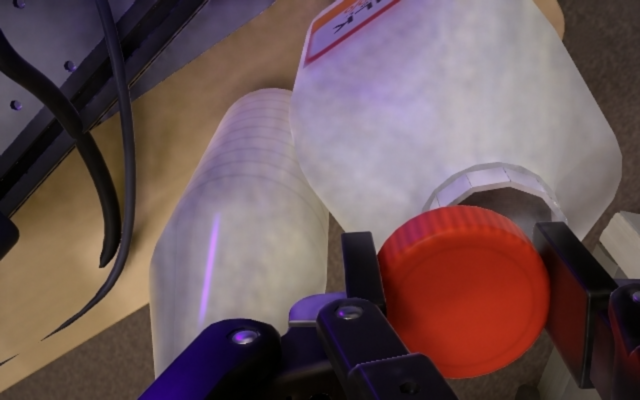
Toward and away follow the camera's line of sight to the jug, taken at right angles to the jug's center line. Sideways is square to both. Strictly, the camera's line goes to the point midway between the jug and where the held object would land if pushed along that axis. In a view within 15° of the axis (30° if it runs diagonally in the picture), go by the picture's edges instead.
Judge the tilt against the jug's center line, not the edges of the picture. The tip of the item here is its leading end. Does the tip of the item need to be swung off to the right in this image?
Yes.

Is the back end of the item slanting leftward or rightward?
It slants rightward.

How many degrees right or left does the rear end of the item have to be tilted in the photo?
2° left.

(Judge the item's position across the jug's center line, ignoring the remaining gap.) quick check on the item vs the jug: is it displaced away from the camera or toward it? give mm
away from the camera, 2 mm

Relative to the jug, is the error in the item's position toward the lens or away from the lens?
Away from the lens

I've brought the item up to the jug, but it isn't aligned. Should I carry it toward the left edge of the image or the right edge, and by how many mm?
The right edge, 12 mm

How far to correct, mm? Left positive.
-12 mm
